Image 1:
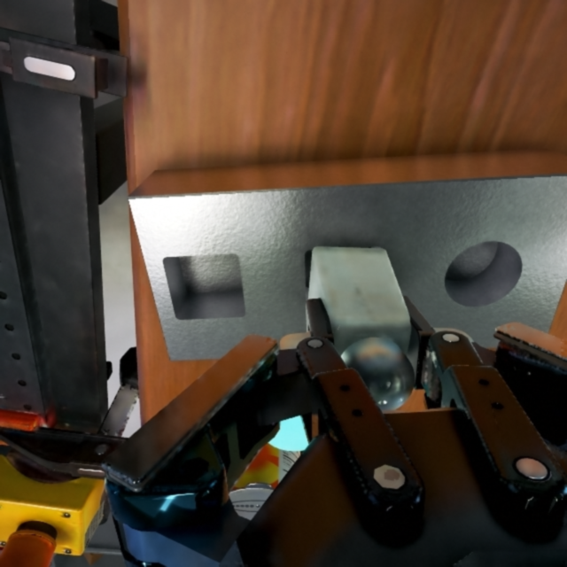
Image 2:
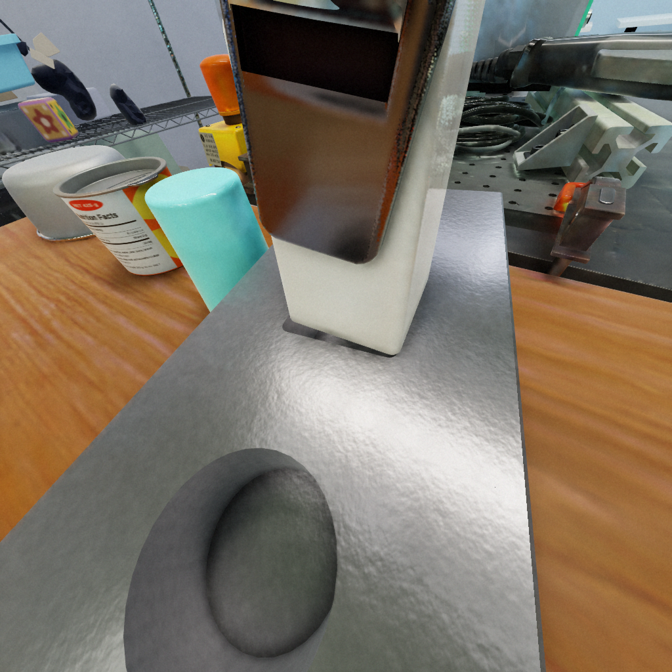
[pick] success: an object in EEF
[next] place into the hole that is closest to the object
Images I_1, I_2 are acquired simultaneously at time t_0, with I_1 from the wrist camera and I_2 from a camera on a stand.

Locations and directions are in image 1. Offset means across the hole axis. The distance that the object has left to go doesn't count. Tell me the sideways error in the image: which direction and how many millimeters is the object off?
Right, 1.5 mm
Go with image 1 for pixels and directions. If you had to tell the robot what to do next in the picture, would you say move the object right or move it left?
I'd say move it left.
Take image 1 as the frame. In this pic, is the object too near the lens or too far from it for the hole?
Too near
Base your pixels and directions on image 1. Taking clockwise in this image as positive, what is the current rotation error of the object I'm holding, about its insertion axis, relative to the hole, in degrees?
+6°
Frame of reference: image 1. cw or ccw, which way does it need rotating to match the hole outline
ccw
